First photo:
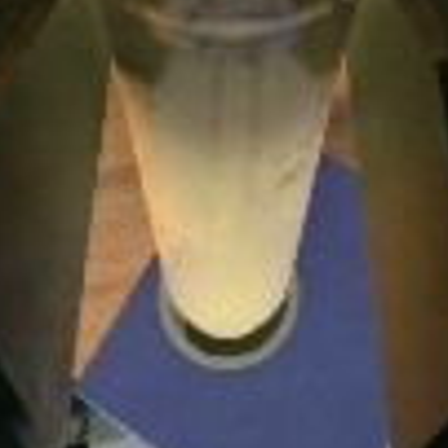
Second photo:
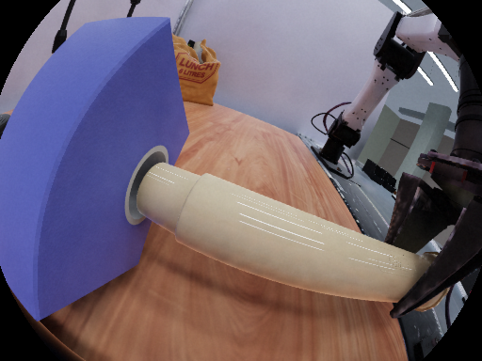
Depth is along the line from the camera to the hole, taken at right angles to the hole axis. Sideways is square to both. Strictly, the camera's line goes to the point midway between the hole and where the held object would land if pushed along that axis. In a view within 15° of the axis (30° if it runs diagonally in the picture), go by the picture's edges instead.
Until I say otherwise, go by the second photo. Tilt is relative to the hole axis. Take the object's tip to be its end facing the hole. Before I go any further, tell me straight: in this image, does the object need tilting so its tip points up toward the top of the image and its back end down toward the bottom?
No

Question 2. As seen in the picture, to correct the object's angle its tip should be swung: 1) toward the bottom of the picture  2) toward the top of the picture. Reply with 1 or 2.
1

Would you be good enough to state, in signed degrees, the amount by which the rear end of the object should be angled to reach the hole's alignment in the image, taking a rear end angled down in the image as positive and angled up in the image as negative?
-3°

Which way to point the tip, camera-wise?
Toward the camera.
